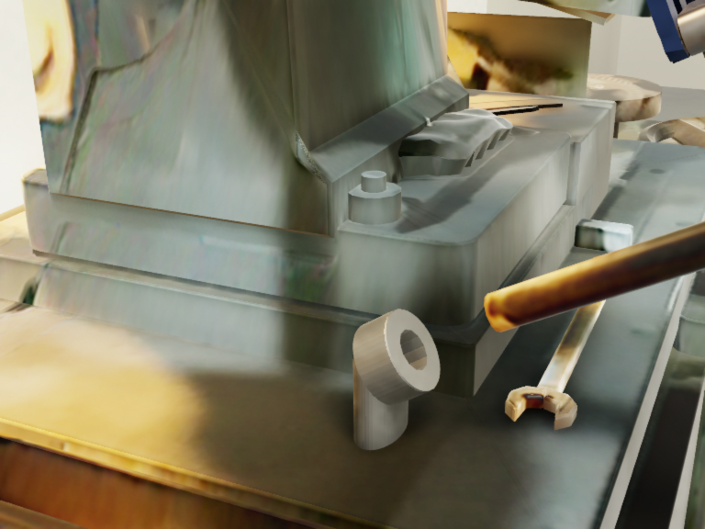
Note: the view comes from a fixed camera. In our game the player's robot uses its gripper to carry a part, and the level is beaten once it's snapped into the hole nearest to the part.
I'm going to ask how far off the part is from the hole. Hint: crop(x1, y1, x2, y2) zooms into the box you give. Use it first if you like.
crop(380, 240, 640, 500)
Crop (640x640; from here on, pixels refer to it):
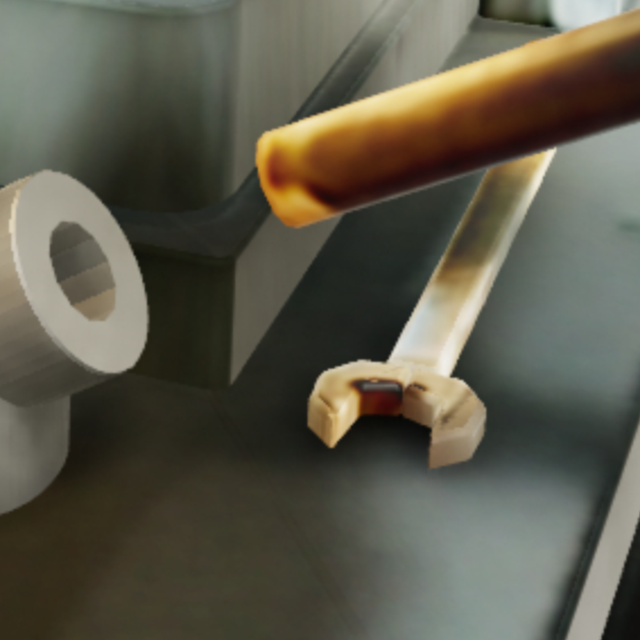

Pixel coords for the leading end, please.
(281, 180)

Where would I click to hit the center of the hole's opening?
(83, 270)

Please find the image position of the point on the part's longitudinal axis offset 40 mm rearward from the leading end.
(572, 86)

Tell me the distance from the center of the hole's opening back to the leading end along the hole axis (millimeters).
33.2 mm

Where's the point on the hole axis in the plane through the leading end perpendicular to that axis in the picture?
(284, 182)

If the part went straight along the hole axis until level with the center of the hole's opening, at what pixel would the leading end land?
(80, 268)

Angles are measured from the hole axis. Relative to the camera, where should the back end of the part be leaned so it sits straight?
Toward the camera

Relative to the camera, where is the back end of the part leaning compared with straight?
Away from the camera

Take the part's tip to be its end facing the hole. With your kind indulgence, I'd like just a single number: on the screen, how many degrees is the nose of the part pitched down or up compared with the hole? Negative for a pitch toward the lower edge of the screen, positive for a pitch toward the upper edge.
+5.5°
